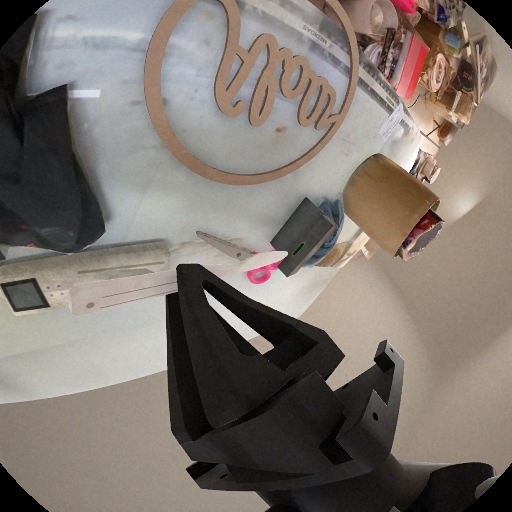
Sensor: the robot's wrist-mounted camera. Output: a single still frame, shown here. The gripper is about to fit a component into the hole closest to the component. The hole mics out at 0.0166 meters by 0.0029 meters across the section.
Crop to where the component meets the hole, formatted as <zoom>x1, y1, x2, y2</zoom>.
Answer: <zoom>240, 210, 340, 310</zoom>
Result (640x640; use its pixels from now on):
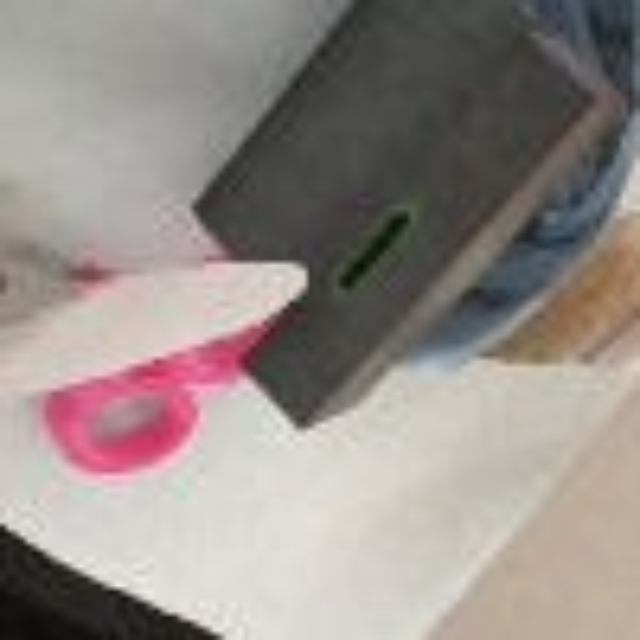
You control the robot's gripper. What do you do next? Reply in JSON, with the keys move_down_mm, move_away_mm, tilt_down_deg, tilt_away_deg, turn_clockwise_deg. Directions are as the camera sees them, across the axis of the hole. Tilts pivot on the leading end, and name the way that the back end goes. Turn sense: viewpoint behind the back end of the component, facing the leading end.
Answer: {"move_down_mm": -3.2, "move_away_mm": -10.0, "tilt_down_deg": 1, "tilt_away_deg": 0, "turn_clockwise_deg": 1}
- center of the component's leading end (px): [297, 290]
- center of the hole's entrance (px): [374, 252]
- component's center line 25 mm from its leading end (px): [227, 304]
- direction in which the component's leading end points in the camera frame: [0.52, -0.09, 0.85]
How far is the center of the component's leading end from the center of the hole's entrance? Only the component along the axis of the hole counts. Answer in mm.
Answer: Hard to tell at this size: roughly 0 to 22 mm. A closer look would settle it.
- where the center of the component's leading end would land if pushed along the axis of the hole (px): [322, 284]
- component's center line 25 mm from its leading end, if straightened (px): [227, 307]
